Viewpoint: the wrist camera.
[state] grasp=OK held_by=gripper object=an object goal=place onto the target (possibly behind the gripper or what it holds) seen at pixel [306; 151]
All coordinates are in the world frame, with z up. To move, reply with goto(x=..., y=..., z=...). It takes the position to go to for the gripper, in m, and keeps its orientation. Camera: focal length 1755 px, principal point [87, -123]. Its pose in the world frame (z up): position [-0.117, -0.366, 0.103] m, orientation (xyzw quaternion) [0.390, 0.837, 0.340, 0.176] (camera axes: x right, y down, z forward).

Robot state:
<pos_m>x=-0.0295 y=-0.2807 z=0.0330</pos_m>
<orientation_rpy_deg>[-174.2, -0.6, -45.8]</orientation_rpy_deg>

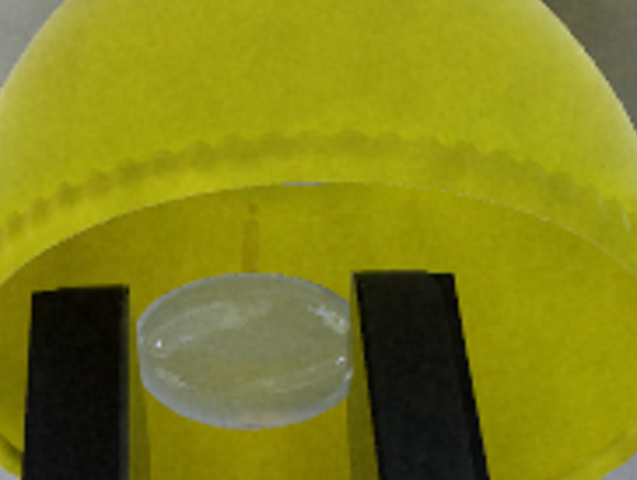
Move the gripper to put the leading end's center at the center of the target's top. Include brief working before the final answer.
Now at x=-0.0295 y=-0.2807 z=0.0330
Move by x=-0.0010 y=0.0068 z=-0.0189
x: -0.0295 - 0.0010 = -0.0305
y: -0.2807 + 0.0068 = -0.2739
z: 0.0330 - 0.0189 = 0.0141
Final answer: goto(x=-0.0305, y=-0.2739, z=0.0141)
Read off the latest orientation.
[-174.2, -0.6, -45.8]
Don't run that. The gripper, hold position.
goto(x=-0.0295, y=-0.2807, z=0.0330)
